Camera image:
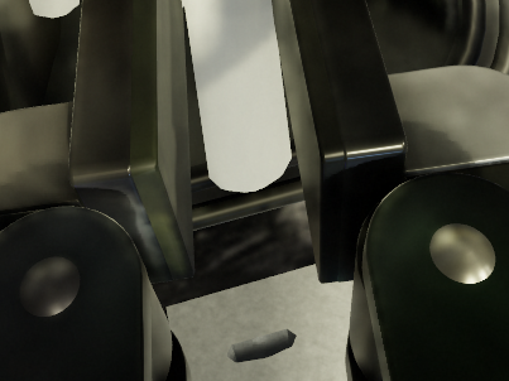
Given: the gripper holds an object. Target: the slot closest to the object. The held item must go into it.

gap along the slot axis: 66 mm
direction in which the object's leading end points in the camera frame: [0.13, 0.72, 0.68]
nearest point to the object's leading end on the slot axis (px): (228, 220)

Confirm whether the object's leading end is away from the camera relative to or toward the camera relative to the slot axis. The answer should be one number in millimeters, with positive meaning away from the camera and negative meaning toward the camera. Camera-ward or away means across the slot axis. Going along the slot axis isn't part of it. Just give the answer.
+4

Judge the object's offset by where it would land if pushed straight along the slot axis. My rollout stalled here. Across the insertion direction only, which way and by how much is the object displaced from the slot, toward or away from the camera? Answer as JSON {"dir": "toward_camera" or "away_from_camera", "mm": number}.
{"dir": "away_from_camera", "mm": 4}

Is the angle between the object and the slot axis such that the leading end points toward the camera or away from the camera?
toward
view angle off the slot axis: 16 degrees
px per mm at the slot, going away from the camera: 4.7
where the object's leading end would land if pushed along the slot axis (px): (280, 322)
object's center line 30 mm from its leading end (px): (231, 53)

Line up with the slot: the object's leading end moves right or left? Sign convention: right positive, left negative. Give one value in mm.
-5

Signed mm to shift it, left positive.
5 mm
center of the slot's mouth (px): (262, 347)
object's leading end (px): (254, 187)
